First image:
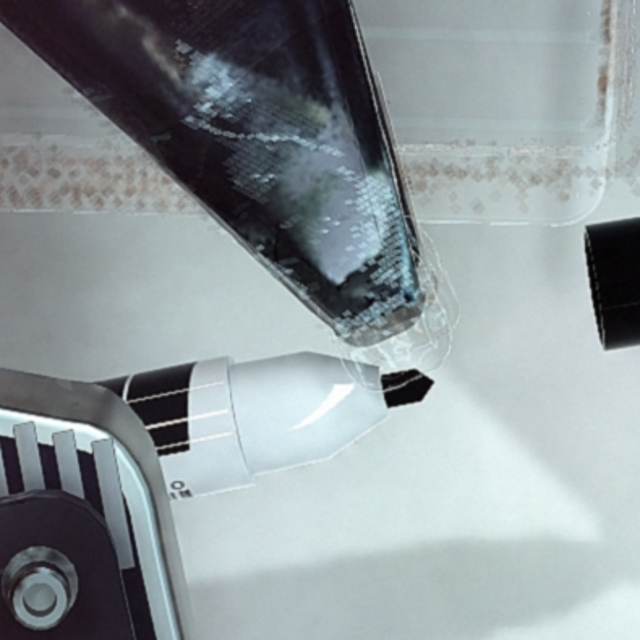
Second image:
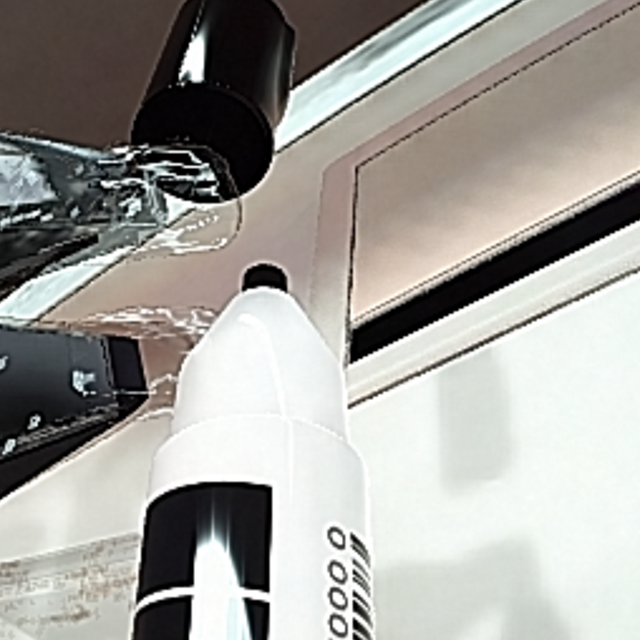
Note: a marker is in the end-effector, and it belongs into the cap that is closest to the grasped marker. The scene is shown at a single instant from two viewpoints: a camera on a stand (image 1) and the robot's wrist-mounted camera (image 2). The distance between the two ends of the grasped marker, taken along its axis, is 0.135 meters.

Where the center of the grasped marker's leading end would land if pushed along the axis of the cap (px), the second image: (278, 152)
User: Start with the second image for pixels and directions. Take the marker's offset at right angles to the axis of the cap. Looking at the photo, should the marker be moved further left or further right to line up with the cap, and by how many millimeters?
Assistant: Further left, 8.0 mm
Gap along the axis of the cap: 20.0 mm
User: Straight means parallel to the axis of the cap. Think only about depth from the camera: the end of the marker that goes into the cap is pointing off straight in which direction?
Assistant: Toward the camera
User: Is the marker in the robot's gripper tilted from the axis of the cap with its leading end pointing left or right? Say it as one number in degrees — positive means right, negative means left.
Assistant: -3.9
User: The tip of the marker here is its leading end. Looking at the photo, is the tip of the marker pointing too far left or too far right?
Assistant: It's pointing too far left.
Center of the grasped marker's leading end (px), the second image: (265, 265)
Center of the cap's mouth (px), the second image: (201, 145)
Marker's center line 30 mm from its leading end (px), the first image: (184, 431)
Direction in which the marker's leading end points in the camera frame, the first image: [0.98, -0.19, -0.04]
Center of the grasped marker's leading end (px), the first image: (434, 381)
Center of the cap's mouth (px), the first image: (593, 288)
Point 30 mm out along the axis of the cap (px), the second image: (156, 329)
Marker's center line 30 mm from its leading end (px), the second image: (255, 564)
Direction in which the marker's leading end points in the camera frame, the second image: [0.05, -0.80, 0.60]
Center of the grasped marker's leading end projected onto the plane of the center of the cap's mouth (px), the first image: (603, 354)
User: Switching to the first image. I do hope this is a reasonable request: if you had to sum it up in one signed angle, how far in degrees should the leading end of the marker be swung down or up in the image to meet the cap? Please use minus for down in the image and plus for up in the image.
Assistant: -2.2°
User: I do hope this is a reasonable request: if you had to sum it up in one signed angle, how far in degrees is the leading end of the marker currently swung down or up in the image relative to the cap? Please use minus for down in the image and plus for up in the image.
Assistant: +2.2°
